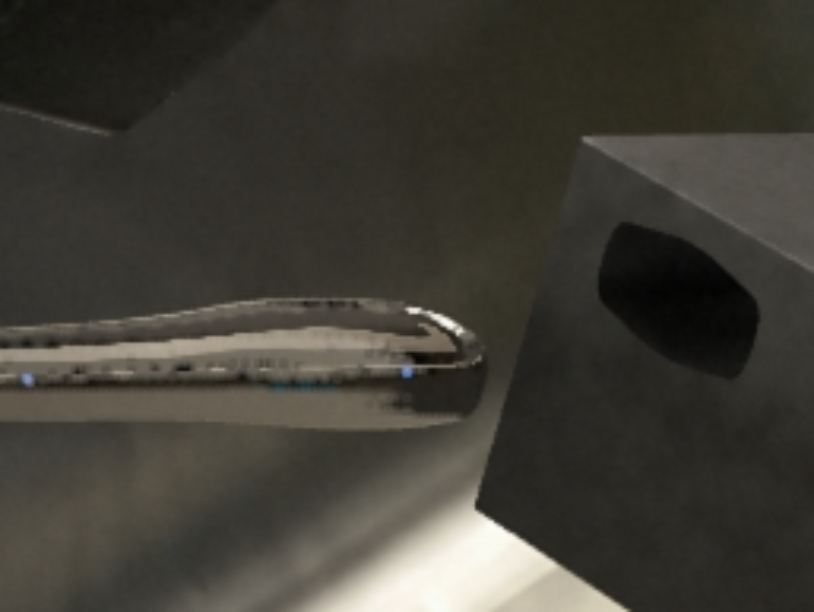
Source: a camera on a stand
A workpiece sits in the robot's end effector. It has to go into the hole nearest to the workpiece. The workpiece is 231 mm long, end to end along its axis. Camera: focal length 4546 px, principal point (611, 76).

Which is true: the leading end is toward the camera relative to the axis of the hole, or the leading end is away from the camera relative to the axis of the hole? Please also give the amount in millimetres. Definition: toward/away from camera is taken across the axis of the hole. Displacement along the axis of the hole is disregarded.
14.0 mm away
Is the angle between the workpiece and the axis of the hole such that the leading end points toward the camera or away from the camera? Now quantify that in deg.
1° away
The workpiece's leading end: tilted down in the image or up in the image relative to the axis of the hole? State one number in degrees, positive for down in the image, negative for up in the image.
+1
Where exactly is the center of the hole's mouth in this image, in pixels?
(677, 299)
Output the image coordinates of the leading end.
(459, 358)
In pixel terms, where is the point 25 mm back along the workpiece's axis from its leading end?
(291, 364)
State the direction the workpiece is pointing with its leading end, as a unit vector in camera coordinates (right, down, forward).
[0.68, 0.02, 0.73]
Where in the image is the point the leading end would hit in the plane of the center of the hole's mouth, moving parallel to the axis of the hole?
(588, 350)
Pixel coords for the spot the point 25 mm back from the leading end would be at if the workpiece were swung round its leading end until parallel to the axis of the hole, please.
(289, 368)
